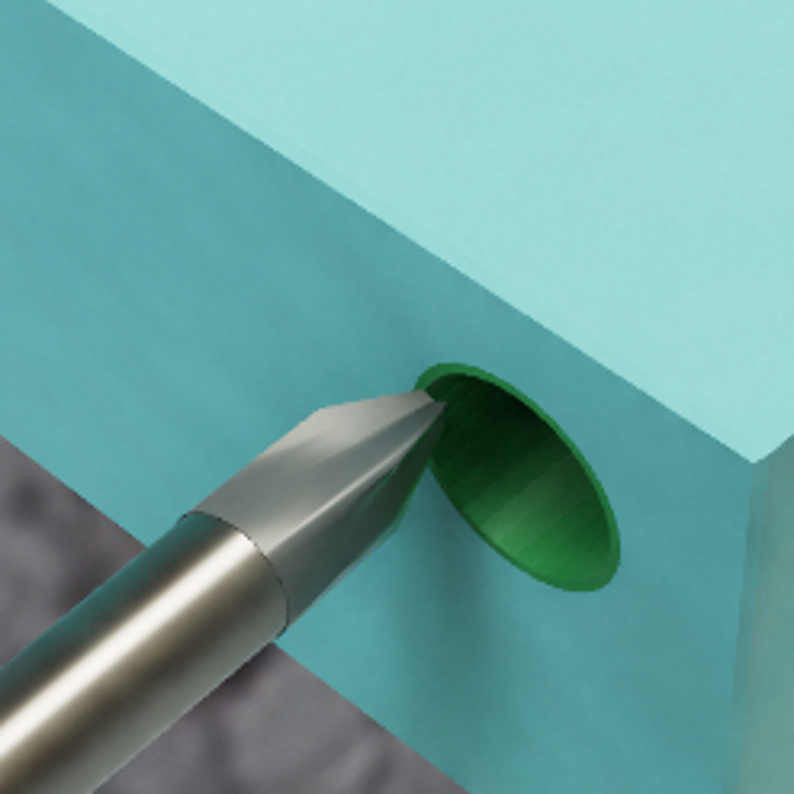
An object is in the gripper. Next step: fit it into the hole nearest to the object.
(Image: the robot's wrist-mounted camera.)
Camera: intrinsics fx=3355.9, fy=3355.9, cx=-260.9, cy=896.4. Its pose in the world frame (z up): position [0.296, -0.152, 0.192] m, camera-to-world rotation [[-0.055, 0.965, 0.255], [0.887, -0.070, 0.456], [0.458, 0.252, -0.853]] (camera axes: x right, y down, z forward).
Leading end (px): (433, 407)
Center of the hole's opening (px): (513, 479)
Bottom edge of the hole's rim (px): (596, 576)
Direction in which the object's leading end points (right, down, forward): [0.73, -0.59, 0.35]
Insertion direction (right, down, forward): [0.76, -0.61, 0.23]
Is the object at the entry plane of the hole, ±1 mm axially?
Yes
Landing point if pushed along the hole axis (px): (444, 398)
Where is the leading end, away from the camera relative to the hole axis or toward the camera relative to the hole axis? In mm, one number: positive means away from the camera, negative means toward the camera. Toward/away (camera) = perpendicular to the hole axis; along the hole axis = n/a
0.1
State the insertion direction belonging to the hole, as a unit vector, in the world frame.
[-0.58, 0.82, 0.00]
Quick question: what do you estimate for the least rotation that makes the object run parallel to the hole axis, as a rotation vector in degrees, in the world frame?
[5, 4, 3]
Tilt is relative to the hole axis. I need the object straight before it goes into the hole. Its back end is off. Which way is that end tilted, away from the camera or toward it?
Toward the camera.
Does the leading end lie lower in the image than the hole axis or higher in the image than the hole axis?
Higher
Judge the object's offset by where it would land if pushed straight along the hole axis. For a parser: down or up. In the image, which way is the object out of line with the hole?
up
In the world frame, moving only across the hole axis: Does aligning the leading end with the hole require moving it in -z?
No
